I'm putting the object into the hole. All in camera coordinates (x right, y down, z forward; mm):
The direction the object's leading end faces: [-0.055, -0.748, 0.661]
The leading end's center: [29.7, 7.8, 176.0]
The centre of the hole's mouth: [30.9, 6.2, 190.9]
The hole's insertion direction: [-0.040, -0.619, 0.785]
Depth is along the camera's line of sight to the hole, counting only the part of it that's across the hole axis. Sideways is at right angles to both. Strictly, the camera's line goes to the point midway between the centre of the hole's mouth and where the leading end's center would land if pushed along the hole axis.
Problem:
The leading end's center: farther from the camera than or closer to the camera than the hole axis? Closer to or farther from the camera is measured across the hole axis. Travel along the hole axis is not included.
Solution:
closer

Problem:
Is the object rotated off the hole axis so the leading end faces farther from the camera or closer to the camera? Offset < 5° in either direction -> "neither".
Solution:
closer

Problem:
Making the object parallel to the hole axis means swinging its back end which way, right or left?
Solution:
right
